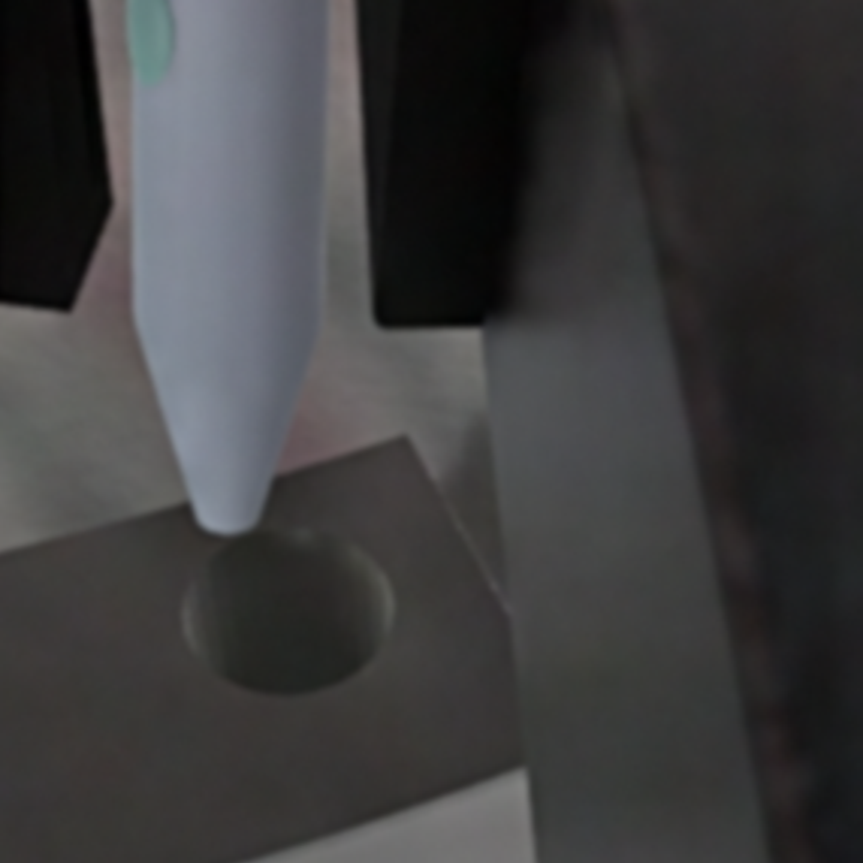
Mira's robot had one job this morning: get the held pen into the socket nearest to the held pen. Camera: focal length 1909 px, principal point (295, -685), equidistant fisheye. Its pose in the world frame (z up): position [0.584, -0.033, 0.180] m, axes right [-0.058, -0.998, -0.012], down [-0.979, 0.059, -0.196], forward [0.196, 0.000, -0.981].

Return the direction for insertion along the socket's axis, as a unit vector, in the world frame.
[-0.86, 0.00, -0.52]

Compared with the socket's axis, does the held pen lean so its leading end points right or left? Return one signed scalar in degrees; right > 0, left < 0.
-6

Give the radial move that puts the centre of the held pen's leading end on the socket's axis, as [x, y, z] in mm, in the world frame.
[1.1, -2.2, -1.9]

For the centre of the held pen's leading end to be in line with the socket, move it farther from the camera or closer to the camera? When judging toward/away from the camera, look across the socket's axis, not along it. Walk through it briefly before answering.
Leading end at (227, 517), socket at (287, 609)
Gap along the axis ≈ 13.2 mm
Pushed straight in, it lands at (247, 643)
Its miss has a component of 29.0 px closer to the camera
Scale that way ≈ 14.54 px/mm
Offset = 29.0 / 14.54 = 2.0 mm
Final answer: Farther

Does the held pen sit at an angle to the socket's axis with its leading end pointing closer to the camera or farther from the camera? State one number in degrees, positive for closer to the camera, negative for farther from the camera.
21

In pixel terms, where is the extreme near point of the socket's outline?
(300, 694)

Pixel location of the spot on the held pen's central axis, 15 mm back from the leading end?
(229, 262)

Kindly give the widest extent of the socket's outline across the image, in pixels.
210

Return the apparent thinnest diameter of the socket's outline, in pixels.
165
